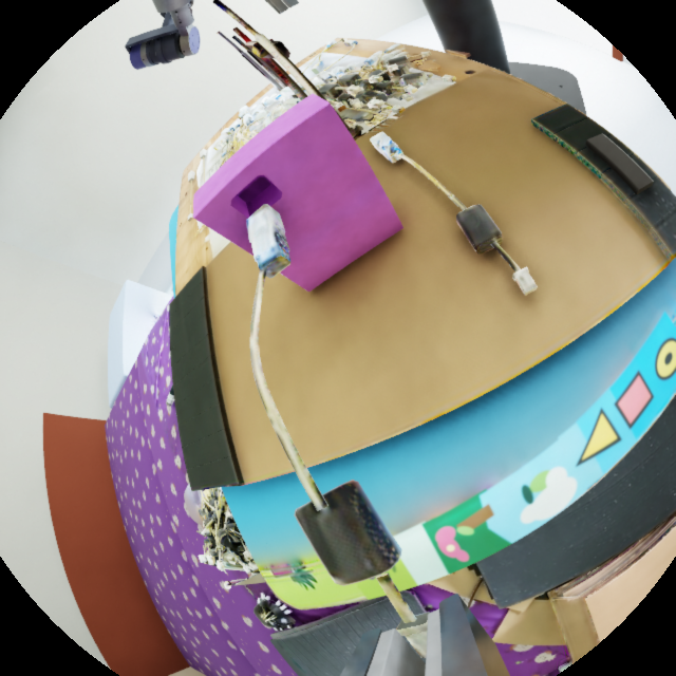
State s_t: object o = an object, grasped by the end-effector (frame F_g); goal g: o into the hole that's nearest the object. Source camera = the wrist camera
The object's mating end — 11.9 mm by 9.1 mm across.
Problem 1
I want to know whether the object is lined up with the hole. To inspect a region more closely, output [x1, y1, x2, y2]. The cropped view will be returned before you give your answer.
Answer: [170, 140, 320, 290]
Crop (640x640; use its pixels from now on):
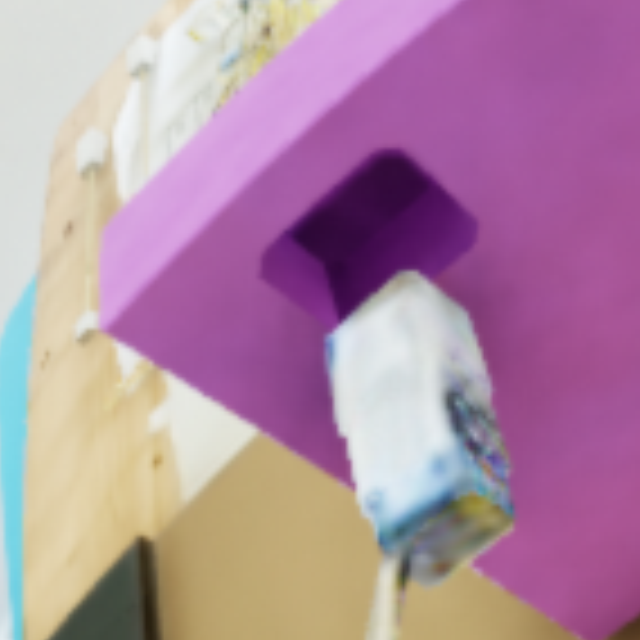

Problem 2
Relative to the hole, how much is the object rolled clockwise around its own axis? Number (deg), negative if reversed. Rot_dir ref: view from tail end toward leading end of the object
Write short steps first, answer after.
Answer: Across its leading end, its midline runs from (350, 366) to (439, 286)
Matched to the hole, that would run from (349, 365) to (440, 287)
So it's rolled about 1° counterclockwise
Answer: -1

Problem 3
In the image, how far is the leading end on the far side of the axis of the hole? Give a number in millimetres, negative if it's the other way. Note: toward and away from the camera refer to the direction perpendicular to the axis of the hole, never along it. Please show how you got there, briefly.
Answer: Leading end at (394, 326), hole at (369, 247)
Gap along the axis ≈ 5.8 mm
Pushed straight in, it lands at (383, 294)
Its miss has a component of 48.7 px to the far side
Scale that way ≈ 8.5 px/mm
Offset = 48.7 / 8.5 = 5.7 mm
Answer: 5.7

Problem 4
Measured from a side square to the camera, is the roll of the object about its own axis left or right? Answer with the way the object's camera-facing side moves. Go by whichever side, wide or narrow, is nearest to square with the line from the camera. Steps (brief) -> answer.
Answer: Across its leading end, its midline runs from (350, 366) to (439, 286)
Square to the camera, that would run from (334, 345) to (453, 308)
So it's rolled about 30° left
Answer: left

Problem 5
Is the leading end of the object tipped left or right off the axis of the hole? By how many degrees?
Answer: right, 1 deg

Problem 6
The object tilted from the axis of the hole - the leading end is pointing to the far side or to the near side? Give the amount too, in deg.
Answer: far side, 1 deg
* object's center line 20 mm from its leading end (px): (433, 457)
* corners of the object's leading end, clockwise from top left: (316, 342), (407, 259), (470, 312), (382, 389)
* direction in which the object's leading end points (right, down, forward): [-0.34, -0.82, 0.45]
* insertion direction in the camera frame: [-0.36, -0.83, 0.43]
